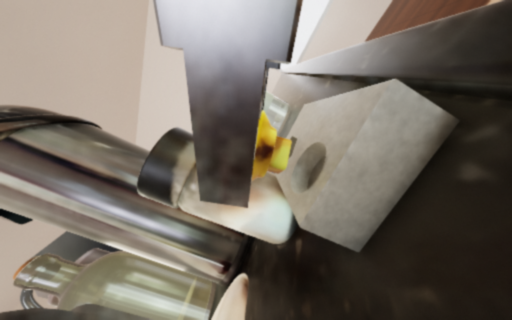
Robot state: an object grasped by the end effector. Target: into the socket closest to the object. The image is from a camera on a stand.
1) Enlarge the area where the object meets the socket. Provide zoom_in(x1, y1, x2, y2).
zoom_in(240, 110, 350, 220)
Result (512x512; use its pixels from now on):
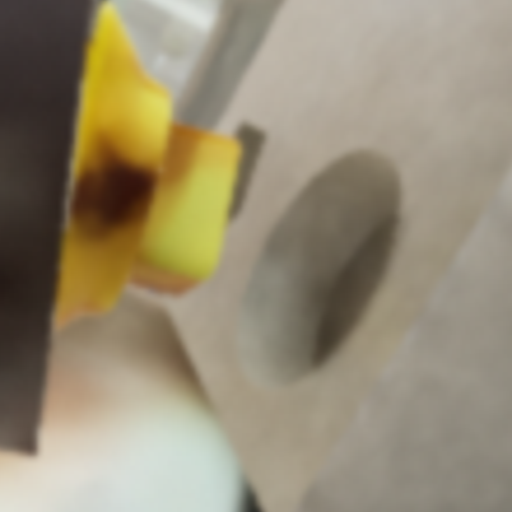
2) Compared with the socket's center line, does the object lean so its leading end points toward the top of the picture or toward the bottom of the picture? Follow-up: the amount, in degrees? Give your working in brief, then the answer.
Leading end at (209, 223)
10 mm back along its center line: (118, 198)
If it were straight, that would be at (125, 182)
The difference has a component of 17.7 px toward the bottom of the picture
At about 9.63 px/mm, that's 17.7 / 9.63 = 1.8 mm
Its back end leans asin(1.8 / 10) = 10° that way, so its leading end points toward the top of the picture
Final answer: Up, 10°
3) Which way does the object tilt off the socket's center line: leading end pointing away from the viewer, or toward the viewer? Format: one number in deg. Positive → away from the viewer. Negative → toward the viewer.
-5
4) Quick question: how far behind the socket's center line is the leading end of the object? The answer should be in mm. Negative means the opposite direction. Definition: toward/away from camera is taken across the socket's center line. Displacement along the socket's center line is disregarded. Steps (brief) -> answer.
Leading end at (209, 223), socket at (308, 266)
Gap along the axis ≈ 9.7 mm
Pushed straight in, it lands at (287, 261)
Its miss has a component of 21.1 px away from the viewer
Scale that way ≈ 4.18 px/mm
Offset = 21.1 / 4.18 = 5.0 mm
Final answer: 5.0
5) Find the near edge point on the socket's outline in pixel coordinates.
(372, 297)
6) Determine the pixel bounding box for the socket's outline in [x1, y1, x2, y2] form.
[237, 148, 401, 389]
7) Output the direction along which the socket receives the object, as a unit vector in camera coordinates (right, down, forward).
[0.89, 0.42, 0.14]
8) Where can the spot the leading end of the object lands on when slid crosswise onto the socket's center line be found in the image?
(225, 225)
